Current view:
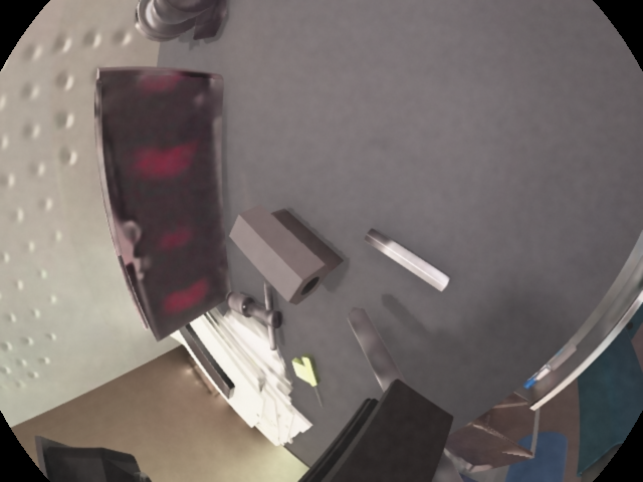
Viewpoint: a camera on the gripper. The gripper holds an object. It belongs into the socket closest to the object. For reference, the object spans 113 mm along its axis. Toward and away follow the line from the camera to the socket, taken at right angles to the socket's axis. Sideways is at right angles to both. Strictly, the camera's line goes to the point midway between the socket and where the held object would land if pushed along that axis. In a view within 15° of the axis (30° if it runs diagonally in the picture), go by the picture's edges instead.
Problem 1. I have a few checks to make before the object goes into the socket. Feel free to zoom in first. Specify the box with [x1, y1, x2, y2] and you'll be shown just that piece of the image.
[280, 220, 490, 430]
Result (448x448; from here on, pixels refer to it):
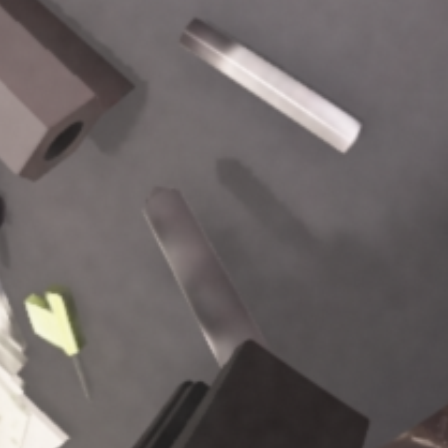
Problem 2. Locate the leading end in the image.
(154, 187)
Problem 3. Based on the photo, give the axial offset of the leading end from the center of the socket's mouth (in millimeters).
21
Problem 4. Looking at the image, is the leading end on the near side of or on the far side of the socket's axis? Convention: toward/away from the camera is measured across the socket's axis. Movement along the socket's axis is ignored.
near side
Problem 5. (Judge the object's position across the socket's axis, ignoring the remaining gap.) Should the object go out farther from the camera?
Yes
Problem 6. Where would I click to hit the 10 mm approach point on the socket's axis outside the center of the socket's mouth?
(97, 174)
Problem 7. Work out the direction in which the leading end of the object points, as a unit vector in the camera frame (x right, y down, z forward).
[-0.35, -0.64, 0.69]
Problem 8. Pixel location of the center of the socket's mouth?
(63, 141)
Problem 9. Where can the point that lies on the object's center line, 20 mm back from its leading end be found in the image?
(203, 279)
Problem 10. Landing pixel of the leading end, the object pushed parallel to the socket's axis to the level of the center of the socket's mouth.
(74, 111)
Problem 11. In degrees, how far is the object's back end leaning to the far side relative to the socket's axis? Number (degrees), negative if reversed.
-21.6
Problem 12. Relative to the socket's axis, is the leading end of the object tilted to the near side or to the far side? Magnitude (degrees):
21.6° to the far side
